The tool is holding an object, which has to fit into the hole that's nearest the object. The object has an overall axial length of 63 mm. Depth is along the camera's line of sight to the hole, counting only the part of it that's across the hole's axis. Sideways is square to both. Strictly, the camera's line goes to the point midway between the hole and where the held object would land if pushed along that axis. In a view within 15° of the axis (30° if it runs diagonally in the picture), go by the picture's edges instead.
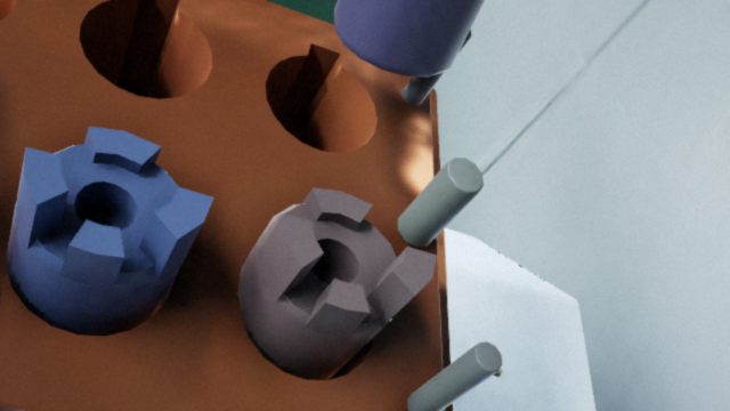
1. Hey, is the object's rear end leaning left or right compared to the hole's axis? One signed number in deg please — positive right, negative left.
-8
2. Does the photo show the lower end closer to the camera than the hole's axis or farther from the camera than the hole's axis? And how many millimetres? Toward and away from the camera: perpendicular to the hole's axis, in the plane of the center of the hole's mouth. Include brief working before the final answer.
Lower end at [392, 40], hole at [322, 96]
Gap along the axis ≈ 20.9 mm
Pushed straight in, it lands at [354, 98]
Its miss has a component of 15.5 px farther from the camera
Scale that way ≈ 2.78 px/mm
Offset = 15.5 / 2.78 = 5.6 mm
So: farther, 5.6 mm
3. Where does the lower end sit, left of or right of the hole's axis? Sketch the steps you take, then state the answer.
Lower end at [392, 40], hole at [322, 96]
Gap along the axis ≈ 20.9 mm
Pushed straight in, it lands at [354, 98]
Its miss has a component of 28.0 px right
Scale that way ≈ 4.13 px/mm
Offset = 28.0 / 4.13 = 6.8 mm
So: right
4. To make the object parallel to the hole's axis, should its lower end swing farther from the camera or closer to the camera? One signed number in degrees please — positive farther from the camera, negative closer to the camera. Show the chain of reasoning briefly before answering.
If it were straight, the object would be seen about 53° from end-on
It's seen about 61° from end-on
Its rear end leans 61 - 53 = 8° farther from the camera, so its lower end points closer to the camera
So: 8
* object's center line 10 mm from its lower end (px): [408, 3]
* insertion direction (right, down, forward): [-0.42, 0.53, 0.74]
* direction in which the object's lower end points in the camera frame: [-0.34, 0.69, 0.64]
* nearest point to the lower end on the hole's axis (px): [358, 36]
